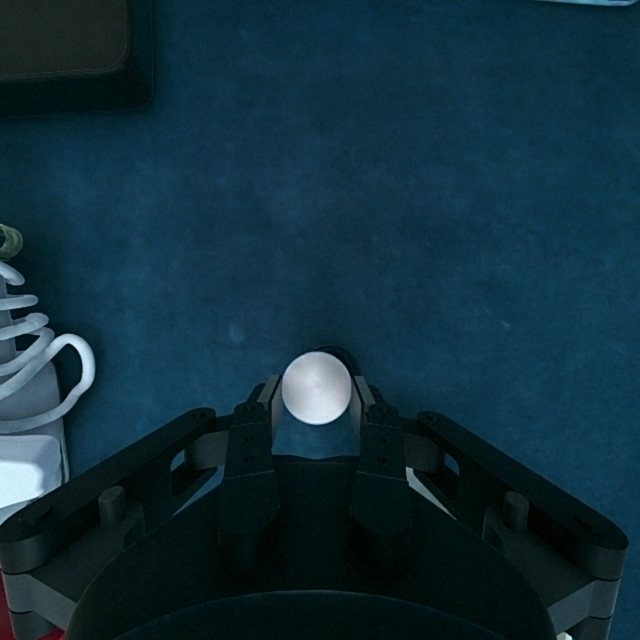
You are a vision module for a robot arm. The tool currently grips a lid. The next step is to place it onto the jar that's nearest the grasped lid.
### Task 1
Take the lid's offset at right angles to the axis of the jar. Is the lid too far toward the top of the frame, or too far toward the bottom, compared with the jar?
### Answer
Too far toward the bottom

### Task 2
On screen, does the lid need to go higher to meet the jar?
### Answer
Yes

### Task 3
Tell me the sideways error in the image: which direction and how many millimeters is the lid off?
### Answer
Left, 8 mm

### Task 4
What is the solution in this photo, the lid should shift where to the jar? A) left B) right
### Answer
B

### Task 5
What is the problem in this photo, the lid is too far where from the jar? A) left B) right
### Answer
A
